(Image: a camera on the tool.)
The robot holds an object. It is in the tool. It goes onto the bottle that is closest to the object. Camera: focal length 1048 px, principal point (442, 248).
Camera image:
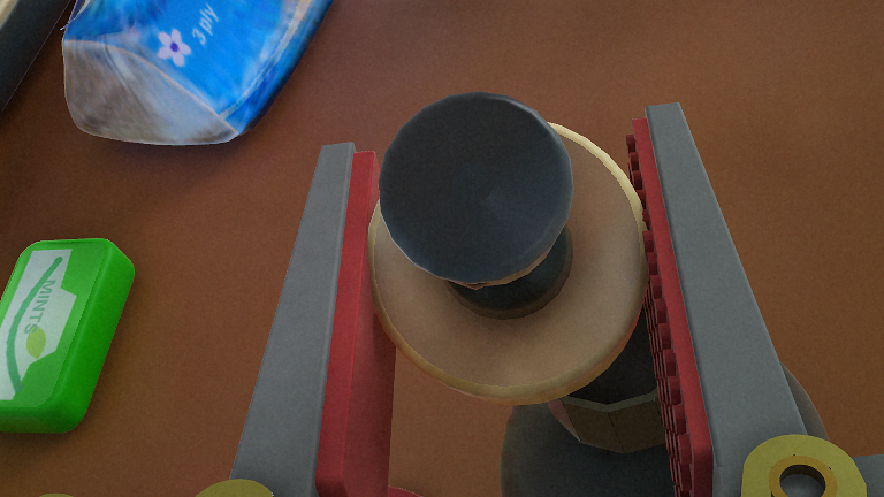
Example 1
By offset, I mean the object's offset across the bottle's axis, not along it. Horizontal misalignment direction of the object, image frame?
left
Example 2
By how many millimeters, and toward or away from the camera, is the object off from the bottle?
6.9 mm toward the camera.
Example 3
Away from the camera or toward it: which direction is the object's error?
Toward the camera.
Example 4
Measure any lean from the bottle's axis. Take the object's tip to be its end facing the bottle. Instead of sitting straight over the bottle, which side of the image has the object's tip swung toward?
Left
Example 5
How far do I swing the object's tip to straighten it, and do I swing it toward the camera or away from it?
24.7°, toward the camera
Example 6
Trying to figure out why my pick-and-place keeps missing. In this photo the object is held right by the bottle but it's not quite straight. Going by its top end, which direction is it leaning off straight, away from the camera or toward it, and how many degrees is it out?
Toward the camera, 24.7°
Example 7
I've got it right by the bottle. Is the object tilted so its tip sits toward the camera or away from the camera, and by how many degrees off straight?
Tip away from the camera, 24.7°
